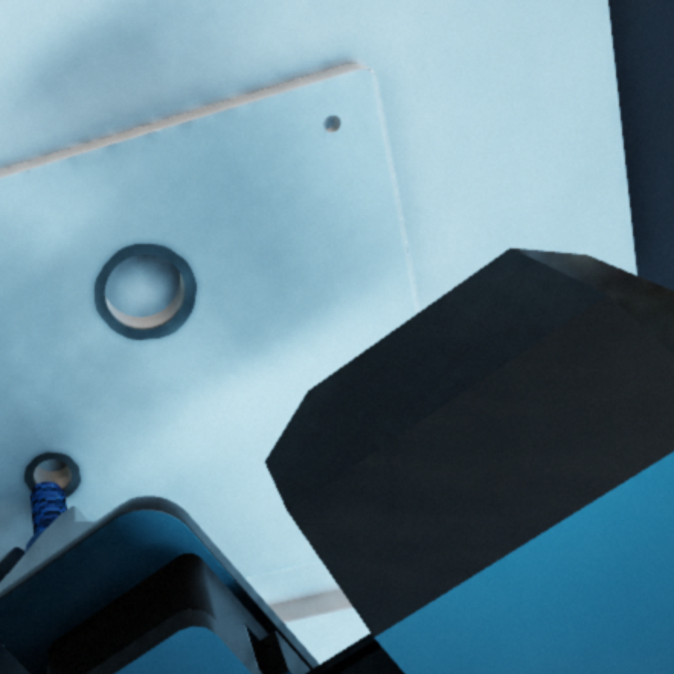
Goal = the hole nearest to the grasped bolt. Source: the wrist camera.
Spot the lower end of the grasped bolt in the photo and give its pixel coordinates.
(47, 495)
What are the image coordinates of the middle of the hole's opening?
(52, 476)
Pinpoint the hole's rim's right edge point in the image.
(71, 476)
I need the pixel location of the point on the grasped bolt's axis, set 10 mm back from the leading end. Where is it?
(50, 522)
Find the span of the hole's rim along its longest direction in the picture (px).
38 px
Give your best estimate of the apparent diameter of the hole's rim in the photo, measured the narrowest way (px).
33 px
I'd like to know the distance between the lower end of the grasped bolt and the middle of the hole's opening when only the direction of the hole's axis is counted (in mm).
5.7 mm
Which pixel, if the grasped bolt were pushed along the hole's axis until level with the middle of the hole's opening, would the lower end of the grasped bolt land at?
(47, 482)
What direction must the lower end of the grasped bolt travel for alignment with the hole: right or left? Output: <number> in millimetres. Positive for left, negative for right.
-1.2
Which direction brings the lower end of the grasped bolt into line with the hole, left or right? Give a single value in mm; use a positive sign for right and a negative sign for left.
1.2
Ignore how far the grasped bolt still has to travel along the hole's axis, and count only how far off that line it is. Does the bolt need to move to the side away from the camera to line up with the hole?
No
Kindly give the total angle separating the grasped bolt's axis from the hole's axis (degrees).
5°
